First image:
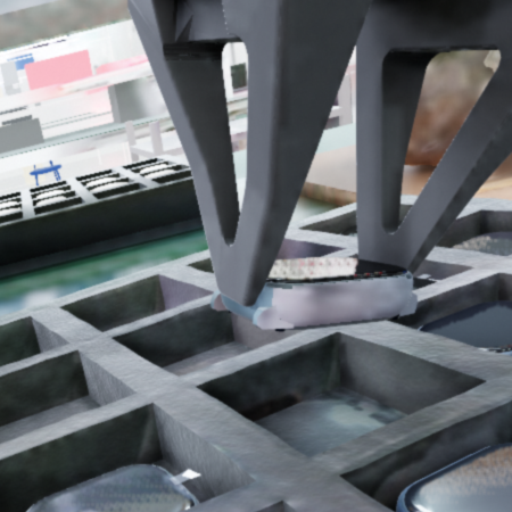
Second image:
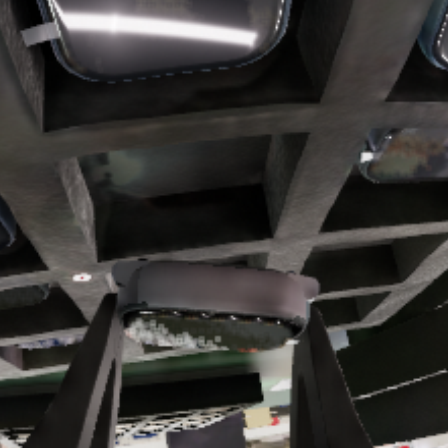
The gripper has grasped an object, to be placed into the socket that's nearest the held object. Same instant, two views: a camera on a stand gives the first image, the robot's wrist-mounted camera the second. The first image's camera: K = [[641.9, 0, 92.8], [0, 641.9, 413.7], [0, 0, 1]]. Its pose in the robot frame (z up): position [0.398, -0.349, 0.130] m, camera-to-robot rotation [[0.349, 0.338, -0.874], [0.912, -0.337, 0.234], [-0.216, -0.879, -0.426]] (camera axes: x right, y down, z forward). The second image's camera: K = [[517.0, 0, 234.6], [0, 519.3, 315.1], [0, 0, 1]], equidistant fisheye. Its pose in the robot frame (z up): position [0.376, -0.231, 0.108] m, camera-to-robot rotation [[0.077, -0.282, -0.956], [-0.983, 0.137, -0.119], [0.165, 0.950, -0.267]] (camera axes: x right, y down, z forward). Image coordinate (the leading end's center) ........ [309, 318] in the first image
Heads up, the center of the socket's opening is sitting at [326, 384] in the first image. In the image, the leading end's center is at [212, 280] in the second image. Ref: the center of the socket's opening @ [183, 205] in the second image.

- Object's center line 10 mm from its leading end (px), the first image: [312, 282]
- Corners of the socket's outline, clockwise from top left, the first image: [192, 386], [339, 331], [491, 382], [309, 459]
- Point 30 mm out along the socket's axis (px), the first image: [320, 287]
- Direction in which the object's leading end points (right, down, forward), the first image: [0.03, 0.93, 0.35]
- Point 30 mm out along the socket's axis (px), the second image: [199, 312]
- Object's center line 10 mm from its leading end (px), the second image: [210, 319]
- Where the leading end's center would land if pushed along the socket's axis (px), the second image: [200, 203]
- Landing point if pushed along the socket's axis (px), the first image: [314, 389]

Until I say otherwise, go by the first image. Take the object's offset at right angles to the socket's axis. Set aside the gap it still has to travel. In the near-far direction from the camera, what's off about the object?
It's too near the camera.

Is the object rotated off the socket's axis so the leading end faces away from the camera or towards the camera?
Towards

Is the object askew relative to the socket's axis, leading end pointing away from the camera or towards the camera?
Towards

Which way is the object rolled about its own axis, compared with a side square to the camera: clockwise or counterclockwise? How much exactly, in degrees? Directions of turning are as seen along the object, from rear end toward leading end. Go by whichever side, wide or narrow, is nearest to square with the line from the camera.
35 degrees counterclockwise

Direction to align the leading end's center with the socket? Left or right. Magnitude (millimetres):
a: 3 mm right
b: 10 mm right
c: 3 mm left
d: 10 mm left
a

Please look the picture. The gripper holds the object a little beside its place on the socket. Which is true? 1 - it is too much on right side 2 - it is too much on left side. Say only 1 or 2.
2

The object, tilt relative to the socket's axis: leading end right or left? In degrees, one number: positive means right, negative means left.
-9

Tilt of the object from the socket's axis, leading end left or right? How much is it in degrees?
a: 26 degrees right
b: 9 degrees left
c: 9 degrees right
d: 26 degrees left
b
